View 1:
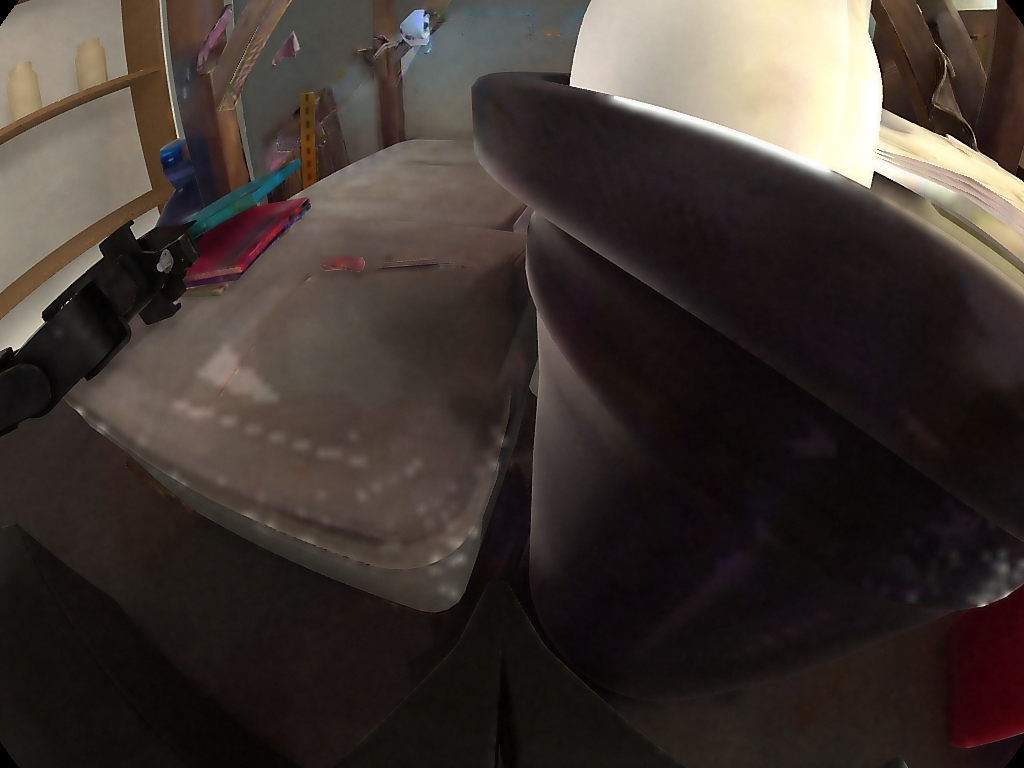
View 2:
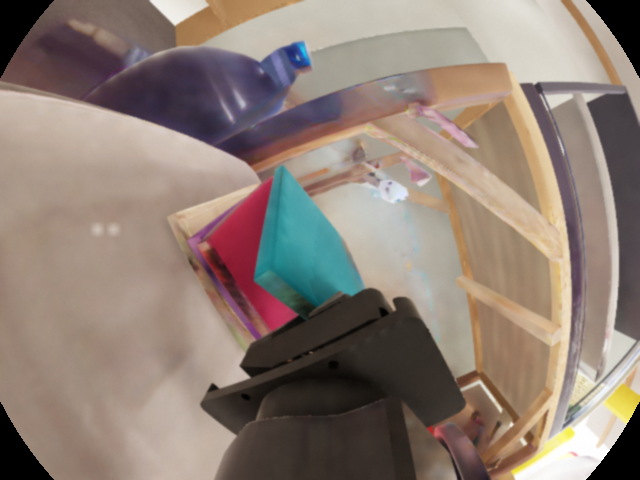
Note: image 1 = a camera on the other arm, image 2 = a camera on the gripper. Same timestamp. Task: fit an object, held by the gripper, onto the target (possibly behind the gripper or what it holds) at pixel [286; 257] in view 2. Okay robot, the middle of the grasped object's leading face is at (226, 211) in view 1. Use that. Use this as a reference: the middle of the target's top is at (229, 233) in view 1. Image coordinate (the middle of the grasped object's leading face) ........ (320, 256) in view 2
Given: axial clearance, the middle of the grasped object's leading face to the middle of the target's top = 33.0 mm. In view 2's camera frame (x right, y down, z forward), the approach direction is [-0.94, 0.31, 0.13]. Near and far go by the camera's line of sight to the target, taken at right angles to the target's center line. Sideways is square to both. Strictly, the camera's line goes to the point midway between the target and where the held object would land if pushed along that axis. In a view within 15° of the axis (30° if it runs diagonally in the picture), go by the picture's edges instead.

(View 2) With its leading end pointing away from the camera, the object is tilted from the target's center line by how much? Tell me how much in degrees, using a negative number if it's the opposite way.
+5
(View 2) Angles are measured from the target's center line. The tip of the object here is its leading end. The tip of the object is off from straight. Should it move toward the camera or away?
toward
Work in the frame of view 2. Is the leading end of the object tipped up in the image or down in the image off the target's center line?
Down
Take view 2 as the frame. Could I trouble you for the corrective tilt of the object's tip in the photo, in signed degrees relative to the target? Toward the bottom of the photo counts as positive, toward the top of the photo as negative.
-14°
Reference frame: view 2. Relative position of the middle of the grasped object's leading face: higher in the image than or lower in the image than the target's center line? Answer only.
Lower
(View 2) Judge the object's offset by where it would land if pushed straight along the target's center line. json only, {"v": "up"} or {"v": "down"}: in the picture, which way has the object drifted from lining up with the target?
{"v": "down"}
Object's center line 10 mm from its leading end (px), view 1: (222, 204)
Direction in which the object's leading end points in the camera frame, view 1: [0.22, 0.72, 0.66]
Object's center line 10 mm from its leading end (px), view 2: (328, 250)
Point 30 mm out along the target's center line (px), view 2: (314, 248)
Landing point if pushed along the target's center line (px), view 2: (289, 266)
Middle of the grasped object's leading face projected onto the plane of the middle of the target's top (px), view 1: (232, 234)
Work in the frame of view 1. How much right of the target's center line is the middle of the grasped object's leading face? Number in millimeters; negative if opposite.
+3.9
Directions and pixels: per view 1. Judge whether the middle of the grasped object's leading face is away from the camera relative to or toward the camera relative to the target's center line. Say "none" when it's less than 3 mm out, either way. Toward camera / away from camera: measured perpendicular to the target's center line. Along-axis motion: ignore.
Toward
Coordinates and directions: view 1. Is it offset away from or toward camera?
Toward
